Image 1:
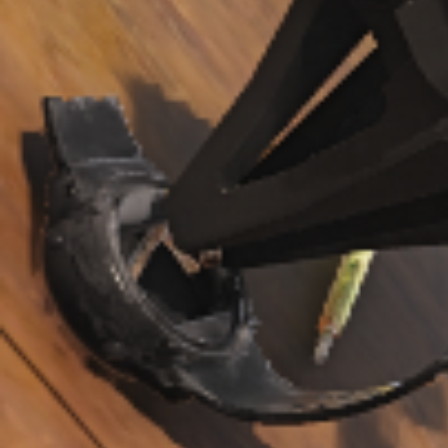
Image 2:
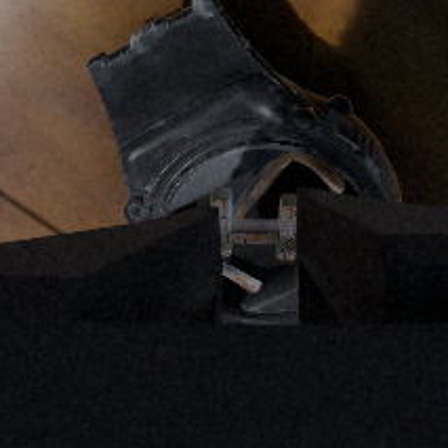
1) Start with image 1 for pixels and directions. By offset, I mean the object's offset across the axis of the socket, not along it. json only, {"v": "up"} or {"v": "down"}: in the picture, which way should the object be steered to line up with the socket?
{"v": "down"}

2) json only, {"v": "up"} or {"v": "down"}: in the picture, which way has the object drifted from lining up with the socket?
{"v": "up"}

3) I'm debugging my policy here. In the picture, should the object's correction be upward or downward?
Downward

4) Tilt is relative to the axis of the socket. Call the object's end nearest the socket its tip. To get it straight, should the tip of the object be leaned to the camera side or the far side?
Lean it 4° to the camera side.

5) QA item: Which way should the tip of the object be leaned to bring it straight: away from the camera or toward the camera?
The tip should be leaned 4° toward the camera.

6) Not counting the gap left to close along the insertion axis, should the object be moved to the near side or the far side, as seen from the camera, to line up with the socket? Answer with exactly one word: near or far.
near

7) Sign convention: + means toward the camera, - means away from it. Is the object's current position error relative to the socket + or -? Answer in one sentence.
The error is -.

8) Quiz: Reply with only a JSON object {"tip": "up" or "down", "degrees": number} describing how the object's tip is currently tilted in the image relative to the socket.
{"tip": "up", "degrees": 6}

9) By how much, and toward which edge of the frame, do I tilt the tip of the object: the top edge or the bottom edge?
6° toward the bottom edge

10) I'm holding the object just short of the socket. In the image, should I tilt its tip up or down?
Down
